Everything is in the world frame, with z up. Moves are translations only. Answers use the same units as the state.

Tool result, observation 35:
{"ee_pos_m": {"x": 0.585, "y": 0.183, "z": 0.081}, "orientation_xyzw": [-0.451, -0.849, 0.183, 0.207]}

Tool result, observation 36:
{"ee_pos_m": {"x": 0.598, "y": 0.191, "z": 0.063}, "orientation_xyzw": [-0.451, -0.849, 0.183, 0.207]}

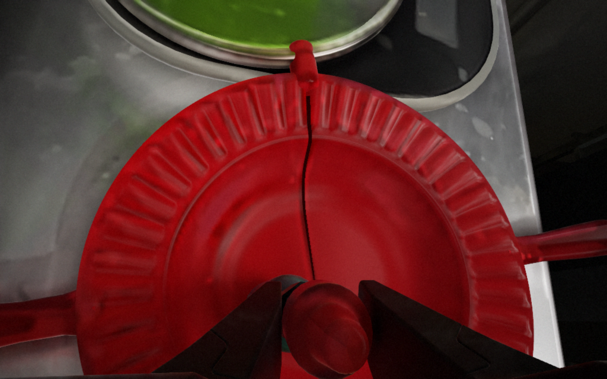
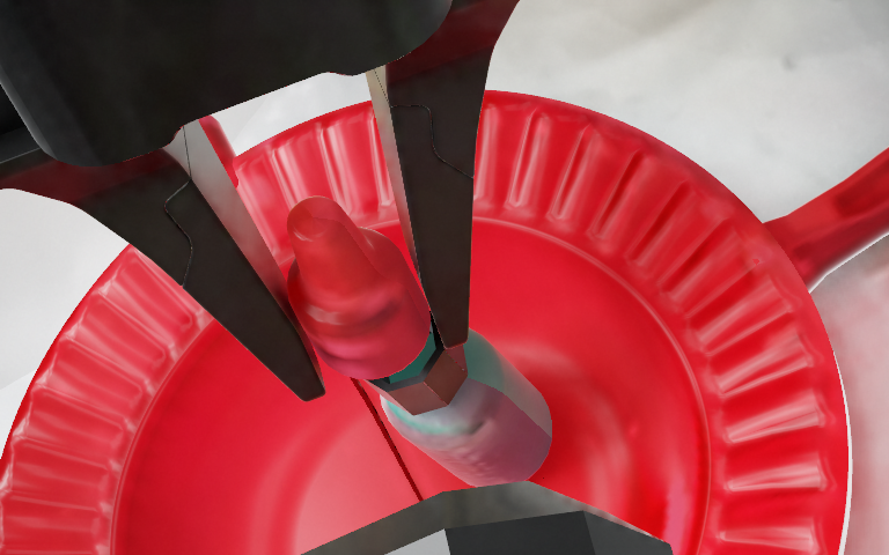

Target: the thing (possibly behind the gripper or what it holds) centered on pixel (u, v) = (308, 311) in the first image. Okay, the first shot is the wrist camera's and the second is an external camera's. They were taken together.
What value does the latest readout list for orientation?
[-0.451, -0.849, 0.183, 0.207]
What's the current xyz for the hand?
{"x": 0.598, "y": 0.191, "z": 0.063}
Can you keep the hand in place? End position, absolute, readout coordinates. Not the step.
{"x": 0.598, "y": 0.191, "z": 0.063}
